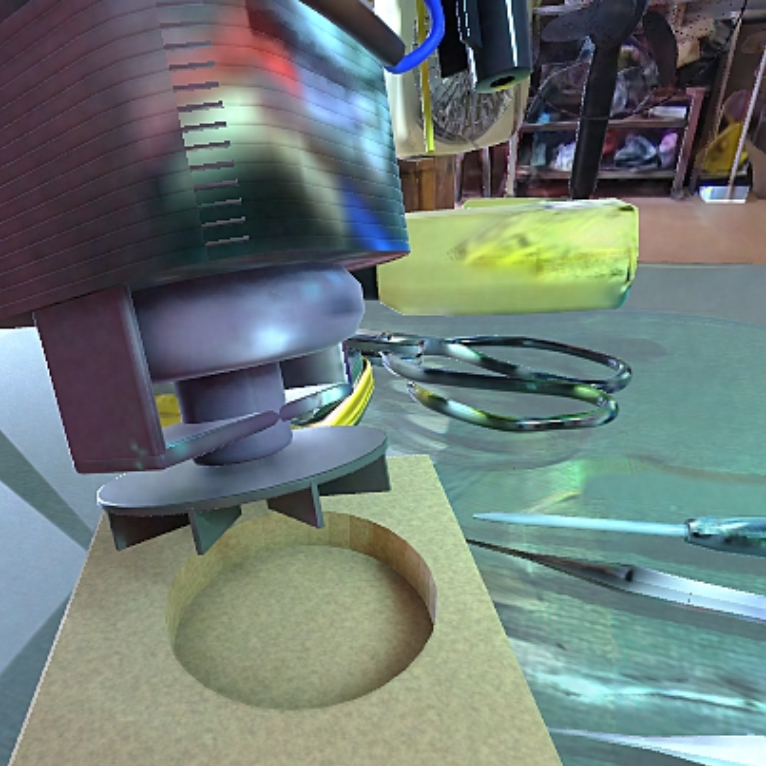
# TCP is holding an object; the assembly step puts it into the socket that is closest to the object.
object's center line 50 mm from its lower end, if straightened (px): [224, 286]
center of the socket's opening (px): [299, 591]
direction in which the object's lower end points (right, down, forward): [0.18, 0.96, 0.19]
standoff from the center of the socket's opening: 26 mm
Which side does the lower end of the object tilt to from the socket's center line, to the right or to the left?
right
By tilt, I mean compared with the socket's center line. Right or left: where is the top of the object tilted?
left
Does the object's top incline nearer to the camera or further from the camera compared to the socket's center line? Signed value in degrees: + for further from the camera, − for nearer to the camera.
21
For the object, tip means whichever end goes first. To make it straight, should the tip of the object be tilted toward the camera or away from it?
The tip should be tilted 21° away from the camera.
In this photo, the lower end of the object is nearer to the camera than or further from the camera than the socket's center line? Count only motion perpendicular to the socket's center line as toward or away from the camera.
further
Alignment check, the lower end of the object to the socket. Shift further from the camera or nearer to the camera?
nearer
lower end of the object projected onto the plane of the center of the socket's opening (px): [263, 583]
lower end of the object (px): [252, 500]
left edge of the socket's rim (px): [163, 608]
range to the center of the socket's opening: 15.7 cm
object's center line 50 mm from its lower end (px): [206, 280]
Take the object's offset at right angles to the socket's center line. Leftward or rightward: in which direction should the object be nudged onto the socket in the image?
Rightward
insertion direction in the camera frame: [0.06, 0.85, 0.53]
